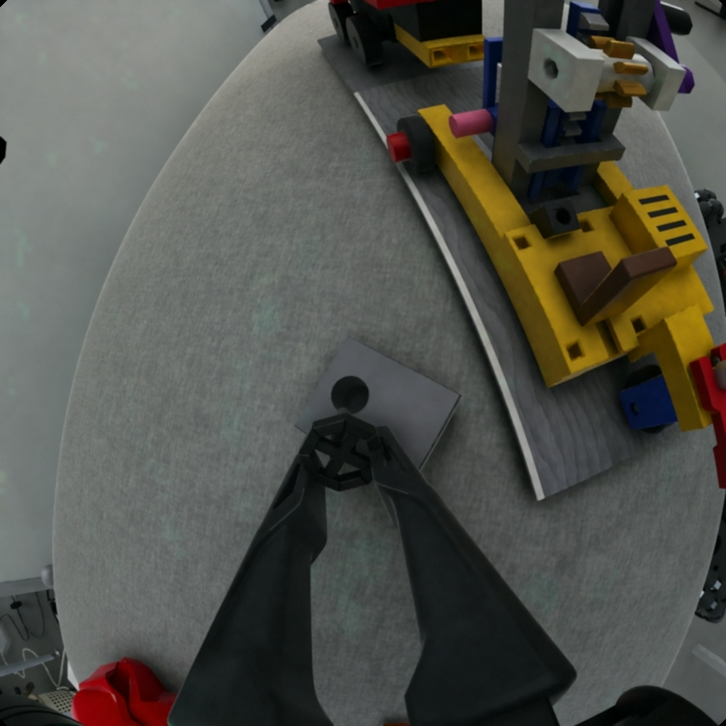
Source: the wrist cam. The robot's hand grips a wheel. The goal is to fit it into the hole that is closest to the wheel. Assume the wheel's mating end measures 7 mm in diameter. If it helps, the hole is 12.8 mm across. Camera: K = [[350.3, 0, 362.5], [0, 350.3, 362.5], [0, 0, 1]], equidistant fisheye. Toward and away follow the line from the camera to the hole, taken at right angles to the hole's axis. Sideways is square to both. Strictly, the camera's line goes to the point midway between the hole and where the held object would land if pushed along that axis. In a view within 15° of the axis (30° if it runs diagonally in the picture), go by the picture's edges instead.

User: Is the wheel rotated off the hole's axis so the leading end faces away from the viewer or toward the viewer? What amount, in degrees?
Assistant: 29° away

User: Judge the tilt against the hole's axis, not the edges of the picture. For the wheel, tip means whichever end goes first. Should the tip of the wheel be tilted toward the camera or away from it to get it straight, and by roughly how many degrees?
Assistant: Toward the camera, 29°

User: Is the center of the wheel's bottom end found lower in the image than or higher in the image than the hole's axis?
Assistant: lower

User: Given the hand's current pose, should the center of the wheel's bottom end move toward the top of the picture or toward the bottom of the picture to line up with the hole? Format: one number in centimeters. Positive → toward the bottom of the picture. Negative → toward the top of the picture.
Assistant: -0.55

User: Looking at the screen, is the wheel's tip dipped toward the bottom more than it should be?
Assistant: No

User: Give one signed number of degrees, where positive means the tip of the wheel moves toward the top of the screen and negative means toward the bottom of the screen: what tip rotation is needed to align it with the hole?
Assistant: -21

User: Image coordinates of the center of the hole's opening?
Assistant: (349, 394)

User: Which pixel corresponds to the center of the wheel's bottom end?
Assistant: (343, 410)

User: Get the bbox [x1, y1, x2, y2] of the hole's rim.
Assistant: [331, 376, 368, 414]

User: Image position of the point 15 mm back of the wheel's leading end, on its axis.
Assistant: (342, 433)

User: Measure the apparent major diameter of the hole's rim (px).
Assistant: 39

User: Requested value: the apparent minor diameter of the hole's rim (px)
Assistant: 37

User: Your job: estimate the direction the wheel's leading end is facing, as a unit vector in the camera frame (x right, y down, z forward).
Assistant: [-0.04, -0.29, 0.95]

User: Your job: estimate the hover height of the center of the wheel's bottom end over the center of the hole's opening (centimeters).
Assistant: 0.33

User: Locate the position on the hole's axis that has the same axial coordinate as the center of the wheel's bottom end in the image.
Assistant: (347, 393)

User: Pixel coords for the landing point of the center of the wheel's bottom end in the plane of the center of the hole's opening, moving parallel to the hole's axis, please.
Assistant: (346, 412)
